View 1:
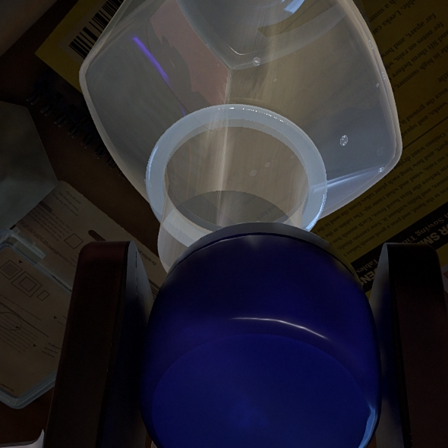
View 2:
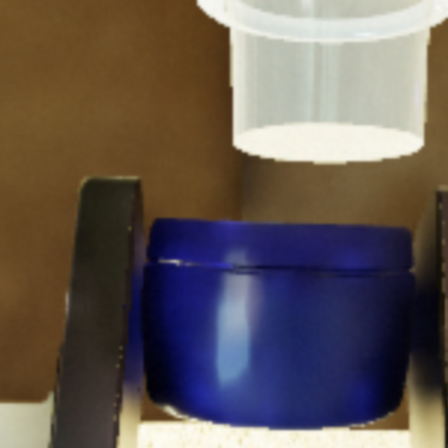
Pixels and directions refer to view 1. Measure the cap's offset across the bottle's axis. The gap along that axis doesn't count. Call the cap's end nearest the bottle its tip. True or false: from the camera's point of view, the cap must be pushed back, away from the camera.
False

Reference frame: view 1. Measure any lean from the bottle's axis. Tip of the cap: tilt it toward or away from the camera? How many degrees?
Toward, 7°

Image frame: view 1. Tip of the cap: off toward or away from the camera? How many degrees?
Away, 7°

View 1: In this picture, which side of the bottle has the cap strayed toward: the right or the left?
It has strayed toward the right.

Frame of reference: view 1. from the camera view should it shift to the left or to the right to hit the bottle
to the left

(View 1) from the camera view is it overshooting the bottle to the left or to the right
to the right
